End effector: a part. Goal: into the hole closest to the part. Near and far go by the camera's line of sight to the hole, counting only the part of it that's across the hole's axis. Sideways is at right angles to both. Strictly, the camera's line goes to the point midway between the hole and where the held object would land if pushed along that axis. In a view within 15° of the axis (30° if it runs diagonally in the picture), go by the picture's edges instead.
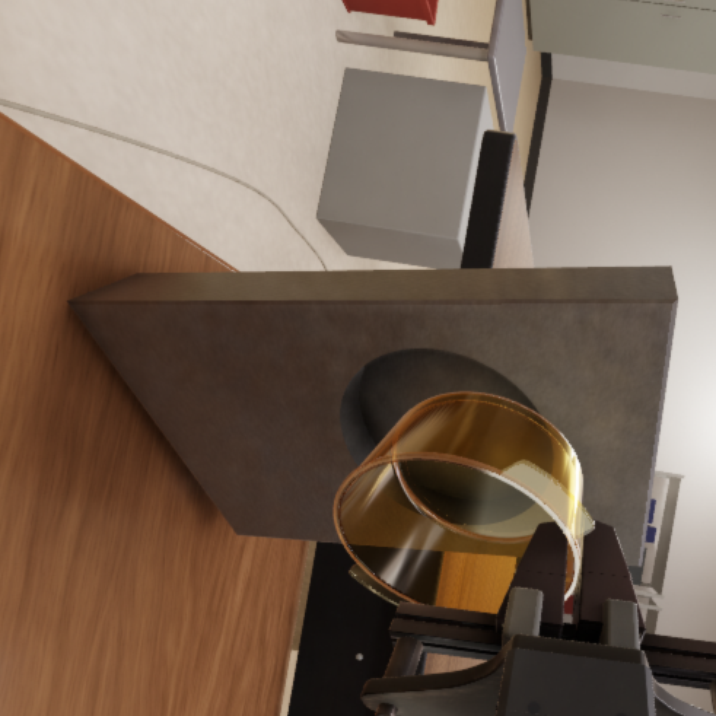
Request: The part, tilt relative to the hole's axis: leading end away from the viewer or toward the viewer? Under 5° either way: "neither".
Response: neither
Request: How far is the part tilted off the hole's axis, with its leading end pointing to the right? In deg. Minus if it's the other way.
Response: 1
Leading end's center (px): [486, 475]
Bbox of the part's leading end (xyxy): [392, 391, 583, 539]
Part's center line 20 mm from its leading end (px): [472, 510]
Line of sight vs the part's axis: 45°
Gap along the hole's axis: 4.0 mm
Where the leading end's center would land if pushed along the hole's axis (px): [488, 469]
